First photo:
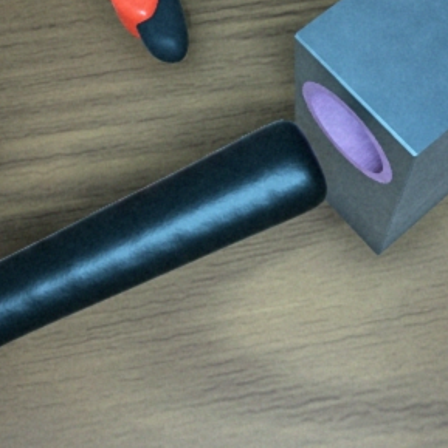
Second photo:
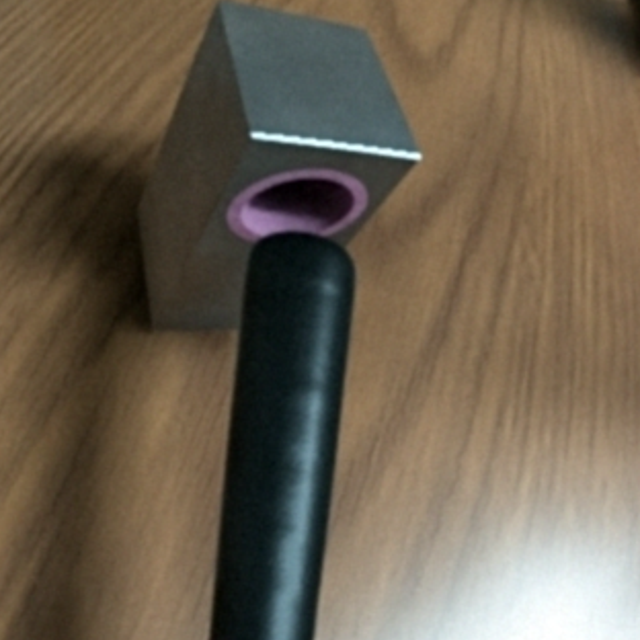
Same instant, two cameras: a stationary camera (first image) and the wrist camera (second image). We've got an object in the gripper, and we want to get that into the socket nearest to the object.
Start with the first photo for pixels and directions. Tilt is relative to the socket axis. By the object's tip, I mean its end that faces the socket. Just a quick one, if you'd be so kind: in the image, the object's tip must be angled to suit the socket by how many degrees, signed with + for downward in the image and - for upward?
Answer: -14.0°
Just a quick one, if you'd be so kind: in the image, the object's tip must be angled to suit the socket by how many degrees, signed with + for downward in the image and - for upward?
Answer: -14.0°
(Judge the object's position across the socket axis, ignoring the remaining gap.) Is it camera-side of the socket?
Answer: No.
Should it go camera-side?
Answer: Yes.
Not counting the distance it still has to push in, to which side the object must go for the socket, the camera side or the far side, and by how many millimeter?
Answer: To the camera side, 0.7 mm.
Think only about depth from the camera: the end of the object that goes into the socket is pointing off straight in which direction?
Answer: Toward the camera
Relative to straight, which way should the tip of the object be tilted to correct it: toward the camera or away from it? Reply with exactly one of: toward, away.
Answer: away
